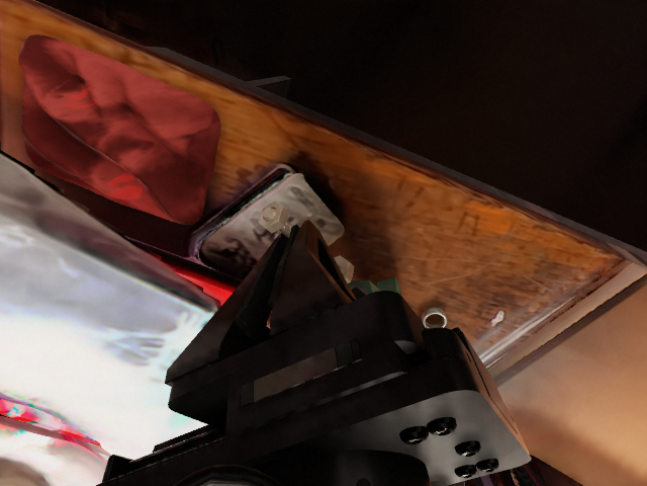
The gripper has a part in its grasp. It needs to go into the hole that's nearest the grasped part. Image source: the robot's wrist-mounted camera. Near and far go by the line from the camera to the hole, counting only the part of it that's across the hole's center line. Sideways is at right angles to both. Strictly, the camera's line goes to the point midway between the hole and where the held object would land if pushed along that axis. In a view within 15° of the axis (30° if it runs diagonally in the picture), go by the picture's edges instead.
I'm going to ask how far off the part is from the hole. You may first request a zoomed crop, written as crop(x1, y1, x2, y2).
crop(210, 190, 400, 380)
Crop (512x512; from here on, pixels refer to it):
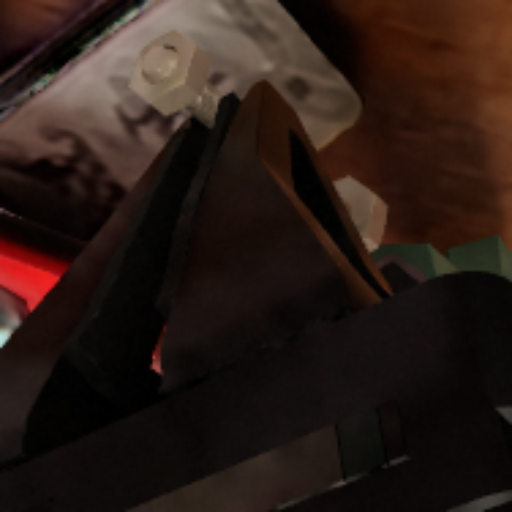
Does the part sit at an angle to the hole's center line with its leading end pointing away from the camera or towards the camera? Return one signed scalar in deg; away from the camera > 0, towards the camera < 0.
8
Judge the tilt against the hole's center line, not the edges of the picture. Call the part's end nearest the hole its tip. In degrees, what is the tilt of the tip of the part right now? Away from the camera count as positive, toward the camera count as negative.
+8°
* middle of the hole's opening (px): (382, 300)
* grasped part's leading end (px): (352, 226)
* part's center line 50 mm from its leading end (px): (212, 108)
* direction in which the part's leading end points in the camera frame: [0.49, 0.44, 0.75]
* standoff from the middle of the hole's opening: 21.9 mm
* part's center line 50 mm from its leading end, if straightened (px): (191, 92)
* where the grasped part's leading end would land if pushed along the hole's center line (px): (408, 271)
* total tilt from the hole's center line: 8°
